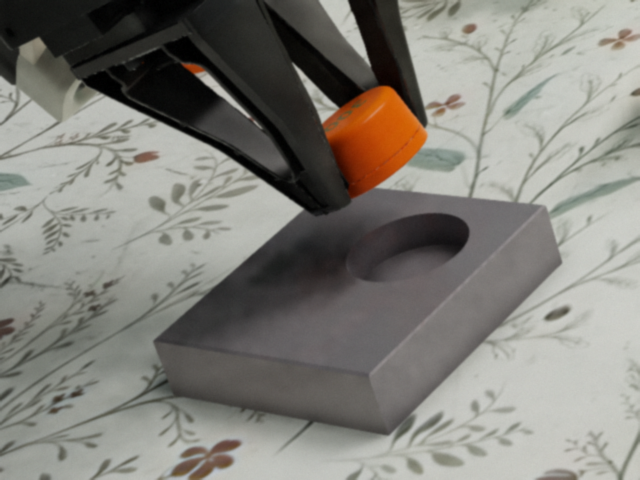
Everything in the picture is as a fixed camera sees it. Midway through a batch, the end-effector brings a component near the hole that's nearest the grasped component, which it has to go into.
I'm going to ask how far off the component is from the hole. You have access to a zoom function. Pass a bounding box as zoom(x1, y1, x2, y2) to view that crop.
zoom(220, 20, 480, 280)
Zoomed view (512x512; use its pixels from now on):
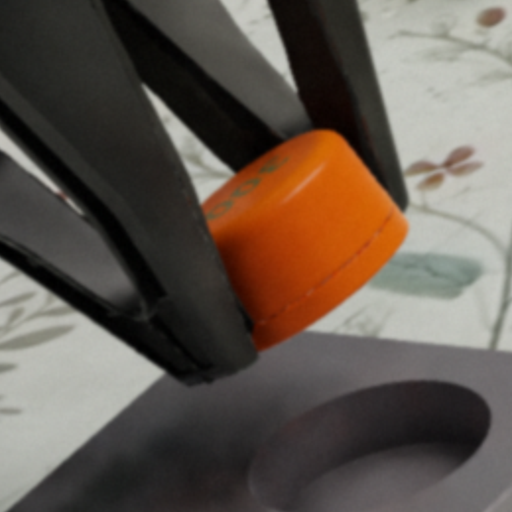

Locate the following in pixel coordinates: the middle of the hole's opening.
[368, 446]

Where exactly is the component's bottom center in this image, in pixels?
[322, 287]

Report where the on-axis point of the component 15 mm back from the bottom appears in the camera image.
[259, 203]

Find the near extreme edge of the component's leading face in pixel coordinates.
[324, 316]

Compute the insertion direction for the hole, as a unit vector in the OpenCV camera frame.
[0.29, 0.84, 0.45]

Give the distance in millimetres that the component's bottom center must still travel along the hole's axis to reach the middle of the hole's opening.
27.4 mm

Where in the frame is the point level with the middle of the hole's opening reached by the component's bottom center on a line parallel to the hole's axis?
[375, 451]

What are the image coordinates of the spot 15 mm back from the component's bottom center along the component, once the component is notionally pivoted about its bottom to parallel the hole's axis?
[293, 194]

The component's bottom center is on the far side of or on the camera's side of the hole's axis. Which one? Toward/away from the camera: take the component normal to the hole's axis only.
camera's side

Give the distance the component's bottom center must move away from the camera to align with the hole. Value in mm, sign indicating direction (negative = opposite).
2.1

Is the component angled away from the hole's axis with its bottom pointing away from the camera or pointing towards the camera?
towards

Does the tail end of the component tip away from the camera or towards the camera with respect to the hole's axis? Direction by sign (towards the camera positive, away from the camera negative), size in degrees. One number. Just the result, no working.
-12

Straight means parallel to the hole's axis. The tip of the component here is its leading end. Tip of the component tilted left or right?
Right

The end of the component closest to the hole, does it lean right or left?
It leans right.
